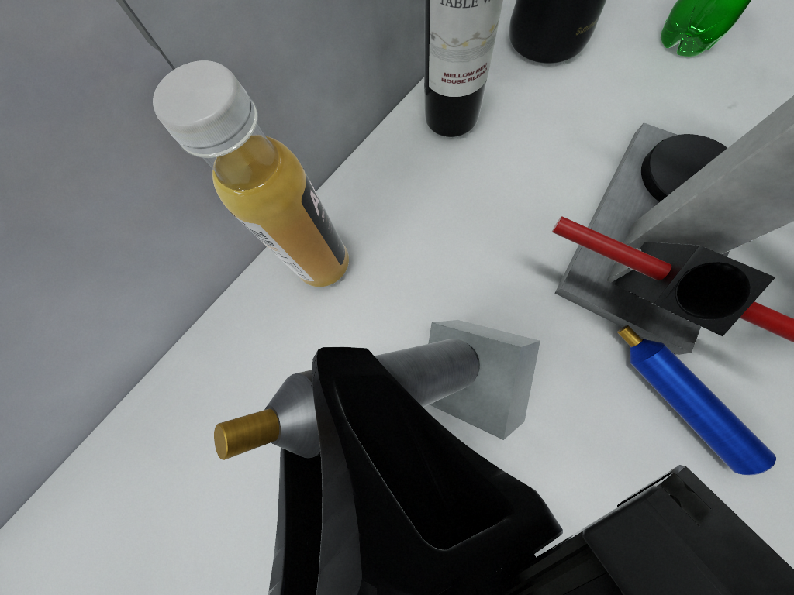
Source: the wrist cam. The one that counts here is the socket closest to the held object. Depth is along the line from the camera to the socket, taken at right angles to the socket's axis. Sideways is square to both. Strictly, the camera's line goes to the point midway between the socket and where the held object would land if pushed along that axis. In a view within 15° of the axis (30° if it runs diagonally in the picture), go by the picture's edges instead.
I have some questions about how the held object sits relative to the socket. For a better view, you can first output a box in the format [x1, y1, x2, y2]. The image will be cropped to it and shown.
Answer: [410, 240, 600, 430]
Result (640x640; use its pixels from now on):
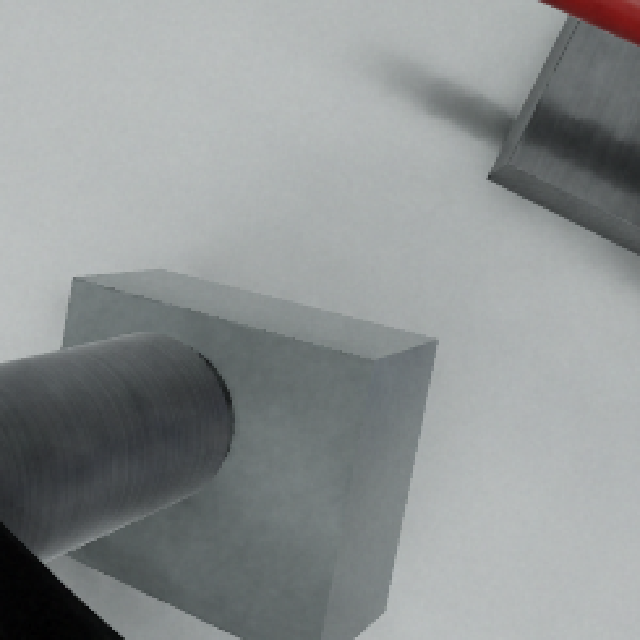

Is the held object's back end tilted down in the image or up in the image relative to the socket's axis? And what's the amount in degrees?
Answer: down, 1 deg

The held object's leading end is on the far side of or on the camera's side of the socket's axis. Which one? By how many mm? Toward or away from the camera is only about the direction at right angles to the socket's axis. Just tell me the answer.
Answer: camera's side, 17.6 mm

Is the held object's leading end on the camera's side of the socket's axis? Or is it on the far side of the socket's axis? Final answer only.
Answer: camera's side

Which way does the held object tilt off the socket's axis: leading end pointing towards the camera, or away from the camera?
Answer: towards
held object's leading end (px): (158,413)
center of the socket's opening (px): (168,412)
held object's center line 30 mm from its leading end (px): (49,450)
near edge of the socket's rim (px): (229,393)
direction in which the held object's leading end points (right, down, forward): [0.68, -0.03, 0.74]
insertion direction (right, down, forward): [0.64, 0.01, 0.77]
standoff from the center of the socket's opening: 33.1 mm
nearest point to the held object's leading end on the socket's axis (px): (77,440)
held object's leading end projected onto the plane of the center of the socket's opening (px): (243,388)
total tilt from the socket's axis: 3 deg
